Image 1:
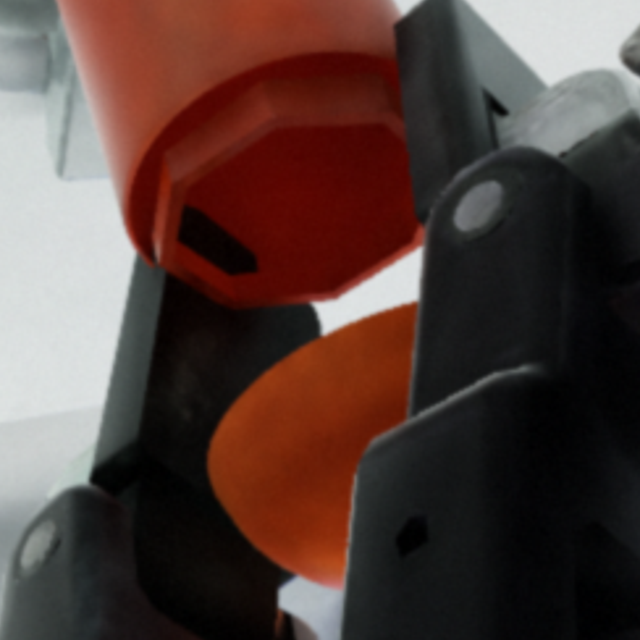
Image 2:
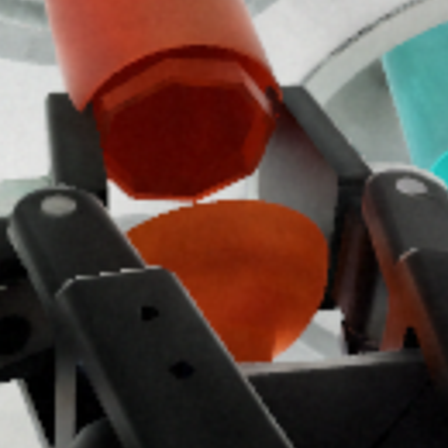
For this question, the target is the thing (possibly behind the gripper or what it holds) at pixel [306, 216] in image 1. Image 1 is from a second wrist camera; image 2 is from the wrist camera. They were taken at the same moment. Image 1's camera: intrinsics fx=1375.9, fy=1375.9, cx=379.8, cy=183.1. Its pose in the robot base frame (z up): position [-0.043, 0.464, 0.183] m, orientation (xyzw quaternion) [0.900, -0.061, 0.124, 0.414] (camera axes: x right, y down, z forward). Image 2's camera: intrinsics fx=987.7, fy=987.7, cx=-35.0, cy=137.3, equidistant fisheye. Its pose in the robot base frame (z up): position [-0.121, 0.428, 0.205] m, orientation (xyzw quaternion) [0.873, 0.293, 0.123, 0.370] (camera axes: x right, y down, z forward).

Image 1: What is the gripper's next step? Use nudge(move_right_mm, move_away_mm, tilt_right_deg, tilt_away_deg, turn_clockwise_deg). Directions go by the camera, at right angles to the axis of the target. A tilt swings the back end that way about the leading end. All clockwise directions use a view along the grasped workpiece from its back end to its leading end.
nudge(-2.7, -2.8, 0, -1, 0)
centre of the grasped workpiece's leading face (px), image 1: (403, 413)
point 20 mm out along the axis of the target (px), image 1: (361, 386)
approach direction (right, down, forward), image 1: [-0.27, -0.73, 0.63]
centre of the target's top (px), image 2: (184, 143)
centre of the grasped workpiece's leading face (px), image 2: (209, 273)
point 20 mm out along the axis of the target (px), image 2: (204, 244)
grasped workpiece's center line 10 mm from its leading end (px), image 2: (218, 331)
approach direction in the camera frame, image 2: [0.00, -0.72, 0.70]
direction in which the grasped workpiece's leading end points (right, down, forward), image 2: [0.01, -0.73, 0.68]
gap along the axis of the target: 22.3 mm
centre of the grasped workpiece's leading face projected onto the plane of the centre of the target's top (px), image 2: (187, 160)
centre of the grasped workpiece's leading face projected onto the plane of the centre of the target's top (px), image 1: (338, 224)

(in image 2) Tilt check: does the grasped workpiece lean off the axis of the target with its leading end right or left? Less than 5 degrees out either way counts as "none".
none

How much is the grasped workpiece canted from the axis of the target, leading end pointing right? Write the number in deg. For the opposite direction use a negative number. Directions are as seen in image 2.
1
